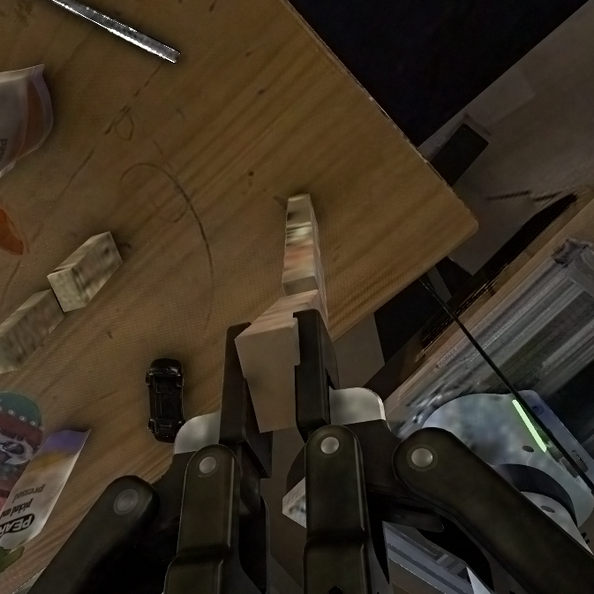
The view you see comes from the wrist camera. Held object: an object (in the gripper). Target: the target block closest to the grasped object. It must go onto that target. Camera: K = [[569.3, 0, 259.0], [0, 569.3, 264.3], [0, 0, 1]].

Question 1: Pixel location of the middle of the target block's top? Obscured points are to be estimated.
(305, 304)

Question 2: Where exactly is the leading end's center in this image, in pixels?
(306, 325)

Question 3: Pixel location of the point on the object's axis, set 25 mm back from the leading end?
(298, 338)

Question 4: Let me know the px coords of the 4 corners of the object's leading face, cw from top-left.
(279, 297), (318, 288), (333, 353), (295, 361)

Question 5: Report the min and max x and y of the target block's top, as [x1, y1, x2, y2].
[280, 275, 329, 332]

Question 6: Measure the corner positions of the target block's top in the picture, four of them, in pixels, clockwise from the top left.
(280, 283), (314, 275), (329, 325), (296, 332)

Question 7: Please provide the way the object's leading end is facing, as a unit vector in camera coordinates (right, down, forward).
[0.18, -0.07, 0.98]

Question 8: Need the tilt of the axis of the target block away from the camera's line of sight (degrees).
26

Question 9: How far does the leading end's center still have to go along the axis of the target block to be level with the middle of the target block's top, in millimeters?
35.3 mm

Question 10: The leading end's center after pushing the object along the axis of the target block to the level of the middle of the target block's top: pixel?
(306, 287)

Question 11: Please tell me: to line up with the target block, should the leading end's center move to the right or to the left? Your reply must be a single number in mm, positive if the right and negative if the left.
-0.5

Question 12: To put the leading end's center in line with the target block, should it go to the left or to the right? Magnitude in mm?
0.5 mm left

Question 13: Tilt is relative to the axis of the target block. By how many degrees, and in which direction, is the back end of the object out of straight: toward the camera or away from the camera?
18°, toward the camera

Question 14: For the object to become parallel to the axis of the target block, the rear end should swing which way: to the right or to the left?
right

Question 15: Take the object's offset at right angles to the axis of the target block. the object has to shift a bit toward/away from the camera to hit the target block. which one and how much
away, 8.4 mm

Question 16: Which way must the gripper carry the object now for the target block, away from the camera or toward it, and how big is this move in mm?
Away from the camera, 8.4 mm.
